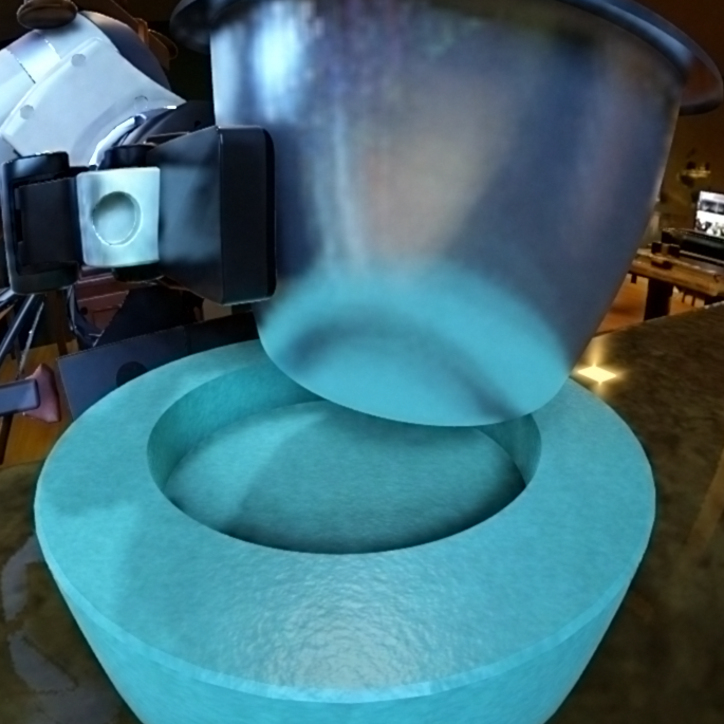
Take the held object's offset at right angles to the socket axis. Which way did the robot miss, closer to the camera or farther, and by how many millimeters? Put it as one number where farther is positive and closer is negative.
+18 mm
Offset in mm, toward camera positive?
-18 mm
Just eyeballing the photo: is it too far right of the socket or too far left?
It's too far right.
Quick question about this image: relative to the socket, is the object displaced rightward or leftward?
It's displaced rightward.
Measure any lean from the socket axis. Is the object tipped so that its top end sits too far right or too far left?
right
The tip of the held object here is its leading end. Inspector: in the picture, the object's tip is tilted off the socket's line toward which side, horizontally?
Left
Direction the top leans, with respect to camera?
Toward the camera.
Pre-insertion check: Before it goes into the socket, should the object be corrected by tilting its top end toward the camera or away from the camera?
Its top end should be tilted 6° away from the camera.
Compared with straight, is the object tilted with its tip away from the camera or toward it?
It's tilted with its tip away from the camera.
